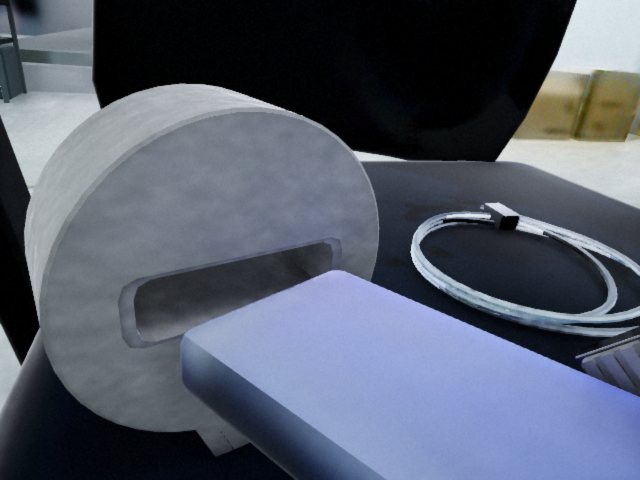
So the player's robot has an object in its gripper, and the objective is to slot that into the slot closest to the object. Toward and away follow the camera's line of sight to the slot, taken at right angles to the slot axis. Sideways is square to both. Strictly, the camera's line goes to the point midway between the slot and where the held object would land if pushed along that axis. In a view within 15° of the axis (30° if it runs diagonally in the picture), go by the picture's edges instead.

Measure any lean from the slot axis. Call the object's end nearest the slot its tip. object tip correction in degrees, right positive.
13.8

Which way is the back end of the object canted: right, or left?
It's canted right.

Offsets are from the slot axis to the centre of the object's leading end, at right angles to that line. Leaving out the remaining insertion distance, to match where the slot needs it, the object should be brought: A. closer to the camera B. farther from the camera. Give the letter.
A

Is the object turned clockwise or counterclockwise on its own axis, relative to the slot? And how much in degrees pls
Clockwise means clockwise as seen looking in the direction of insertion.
Clockwise, 4.0 deg

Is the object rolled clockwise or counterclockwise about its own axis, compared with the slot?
Clockwise
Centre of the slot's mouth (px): (245, 288)
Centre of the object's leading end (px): (267, 315)
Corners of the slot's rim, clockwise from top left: (131, 283), (334, 239), (328, 291), (138, 346)
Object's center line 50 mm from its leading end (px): (439, 413)
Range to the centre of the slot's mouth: 13.1 cm
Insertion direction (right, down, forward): [-0.56, -0.39, 0.73]
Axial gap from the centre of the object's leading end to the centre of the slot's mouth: 12.8 mm
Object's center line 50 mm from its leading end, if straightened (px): (396, 455)
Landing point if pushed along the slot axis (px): (246, 292)
